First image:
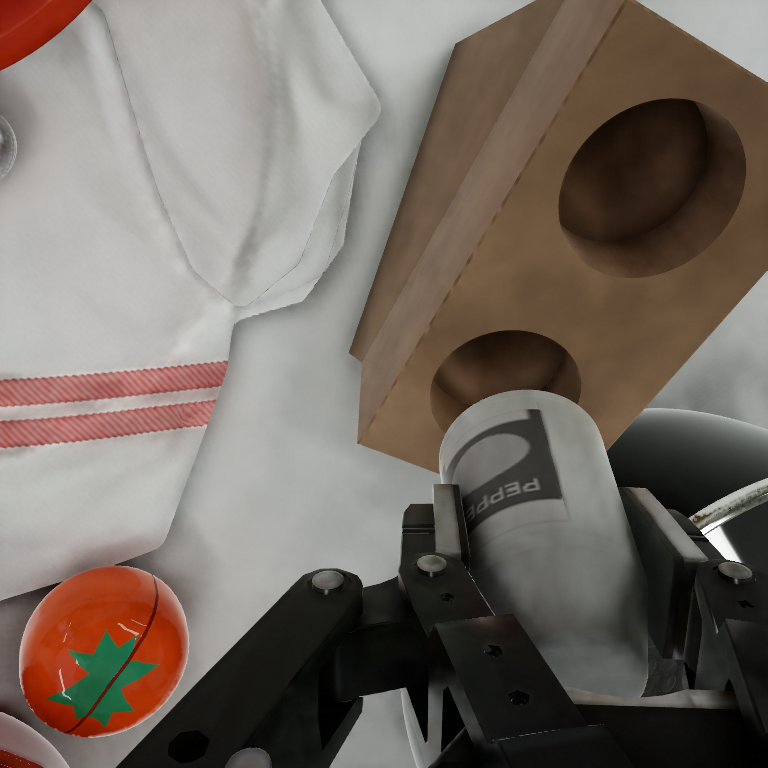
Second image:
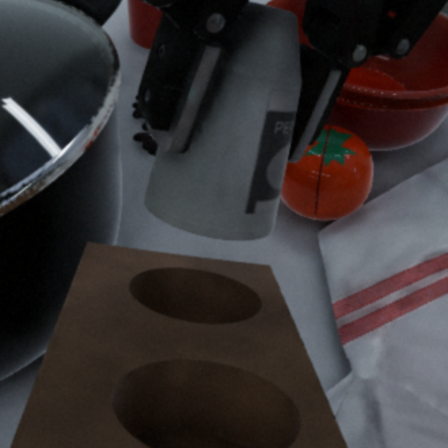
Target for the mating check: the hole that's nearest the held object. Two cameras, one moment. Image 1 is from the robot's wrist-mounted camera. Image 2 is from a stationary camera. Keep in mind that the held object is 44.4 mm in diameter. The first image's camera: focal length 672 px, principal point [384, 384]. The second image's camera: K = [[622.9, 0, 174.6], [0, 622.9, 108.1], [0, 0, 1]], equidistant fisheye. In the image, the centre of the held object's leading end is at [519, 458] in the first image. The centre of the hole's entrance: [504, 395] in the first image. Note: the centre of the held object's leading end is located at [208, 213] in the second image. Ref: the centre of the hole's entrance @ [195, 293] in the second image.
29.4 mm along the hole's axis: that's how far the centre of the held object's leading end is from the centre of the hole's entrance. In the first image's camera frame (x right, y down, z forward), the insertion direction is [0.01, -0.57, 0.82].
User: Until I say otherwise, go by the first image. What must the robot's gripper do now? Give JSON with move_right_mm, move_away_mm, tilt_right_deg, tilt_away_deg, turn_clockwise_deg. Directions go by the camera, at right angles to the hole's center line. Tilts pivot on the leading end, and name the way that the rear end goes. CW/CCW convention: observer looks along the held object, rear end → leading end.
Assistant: {"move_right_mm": 0.1, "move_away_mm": -0.1, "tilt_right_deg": 0, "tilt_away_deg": 5, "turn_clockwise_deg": 0}
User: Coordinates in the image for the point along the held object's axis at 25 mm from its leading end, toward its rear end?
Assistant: [534, 520]
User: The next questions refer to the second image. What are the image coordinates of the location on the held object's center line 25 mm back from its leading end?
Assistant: [225, 142]
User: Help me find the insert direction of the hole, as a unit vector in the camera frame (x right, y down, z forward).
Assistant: [-0.14, 0.98, 0.12]
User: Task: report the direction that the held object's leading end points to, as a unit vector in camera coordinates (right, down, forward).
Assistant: [-0.20, 0.96, 0.17]
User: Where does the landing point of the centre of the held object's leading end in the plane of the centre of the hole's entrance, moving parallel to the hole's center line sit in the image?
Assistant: [195, 293]
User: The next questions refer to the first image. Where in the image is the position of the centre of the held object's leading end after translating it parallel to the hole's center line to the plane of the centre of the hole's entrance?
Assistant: [504, 395]
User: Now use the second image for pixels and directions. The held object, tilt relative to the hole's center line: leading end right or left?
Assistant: Left
